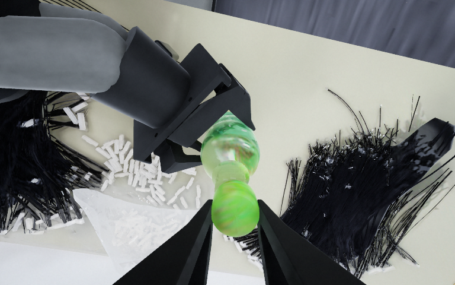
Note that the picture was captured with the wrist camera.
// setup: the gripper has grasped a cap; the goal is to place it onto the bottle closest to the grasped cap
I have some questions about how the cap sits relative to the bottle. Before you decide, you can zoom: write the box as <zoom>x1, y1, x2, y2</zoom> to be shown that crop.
<zoom>190, 150, 290, 250</zoom>
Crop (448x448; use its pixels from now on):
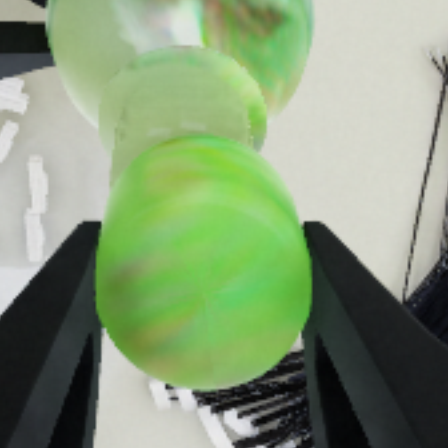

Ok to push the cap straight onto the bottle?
Not yet. Tilt the cap's tail end 15° away from the camera, pivoting on its leading end. Move the cap 2.4 mm left and 2.9 mm towards the camera. Then push it straight on.
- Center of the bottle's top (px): [183, 184]
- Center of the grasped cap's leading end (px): [200, 224]
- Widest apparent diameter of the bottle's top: 149 px
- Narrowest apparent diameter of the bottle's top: 121 px
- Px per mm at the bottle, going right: 6.2
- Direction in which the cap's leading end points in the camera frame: [0.02, -0.12, 0.99]
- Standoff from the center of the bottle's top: 6.3 mm
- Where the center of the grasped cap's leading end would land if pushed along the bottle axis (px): [199, 198]
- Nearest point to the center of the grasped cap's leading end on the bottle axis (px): [184, 210]
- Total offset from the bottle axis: 3.8 mm
